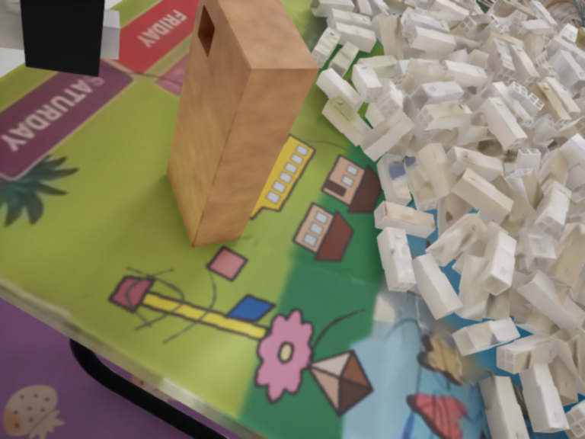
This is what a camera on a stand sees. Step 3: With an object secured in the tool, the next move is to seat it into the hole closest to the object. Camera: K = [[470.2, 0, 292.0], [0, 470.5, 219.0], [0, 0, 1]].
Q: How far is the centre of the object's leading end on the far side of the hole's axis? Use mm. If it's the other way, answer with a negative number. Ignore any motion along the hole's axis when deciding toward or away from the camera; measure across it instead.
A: -2.7
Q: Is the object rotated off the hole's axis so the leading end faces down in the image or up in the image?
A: down
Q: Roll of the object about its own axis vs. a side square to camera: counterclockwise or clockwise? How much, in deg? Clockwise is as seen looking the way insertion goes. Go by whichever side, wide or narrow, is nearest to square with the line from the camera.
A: clockwise, 31°
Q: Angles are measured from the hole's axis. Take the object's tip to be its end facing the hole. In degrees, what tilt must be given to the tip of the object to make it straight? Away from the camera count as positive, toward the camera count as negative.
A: +8°
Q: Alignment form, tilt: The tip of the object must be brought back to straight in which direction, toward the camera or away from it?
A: The tip must be brought back 8° away from the camera.
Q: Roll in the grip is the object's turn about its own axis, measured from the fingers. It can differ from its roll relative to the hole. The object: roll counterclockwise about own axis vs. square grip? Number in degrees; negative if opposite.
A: 7
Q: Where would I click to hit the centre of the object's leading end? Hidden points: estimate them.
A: (118, 35)
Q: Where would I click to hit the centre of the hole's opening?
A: (205, 31)
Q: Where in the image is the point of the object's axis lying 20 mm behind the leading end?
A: (28, 22)
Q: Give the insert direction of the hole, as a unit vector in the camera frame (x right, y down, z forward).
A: [0.87, -0.16, 0.47]
